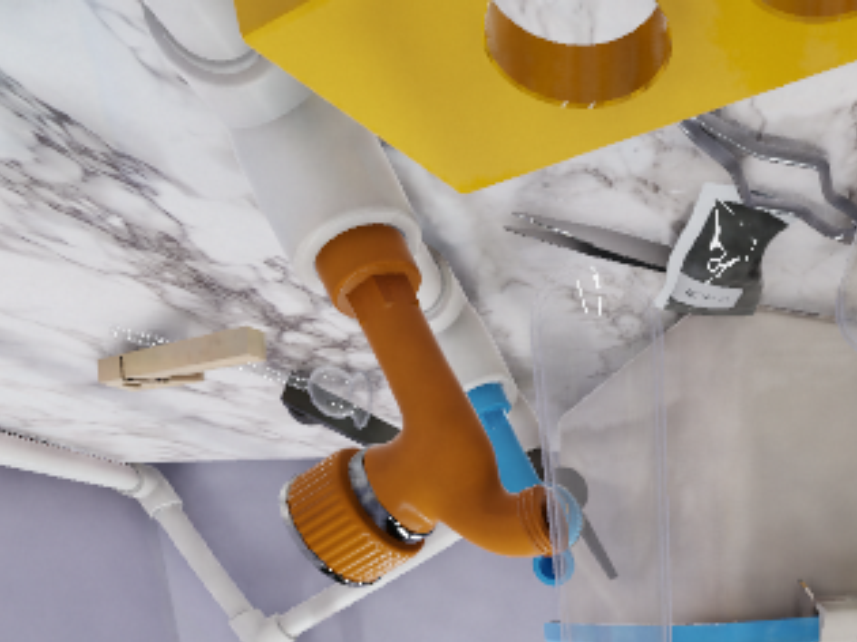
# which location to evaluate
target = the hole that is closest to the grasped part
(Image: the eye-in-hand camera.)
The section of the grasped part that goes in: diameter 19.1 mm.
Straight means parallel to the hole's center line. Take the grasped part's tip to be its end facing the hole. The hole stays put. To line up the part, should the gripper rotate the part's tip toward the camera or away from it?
Rotate the tip 15° away from the camera.
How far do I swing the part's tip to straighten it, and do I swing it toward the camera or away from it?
15°, away from the camera
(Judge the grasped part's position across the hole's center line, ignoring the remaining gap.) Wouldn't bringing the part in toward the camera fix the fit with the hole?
Yes
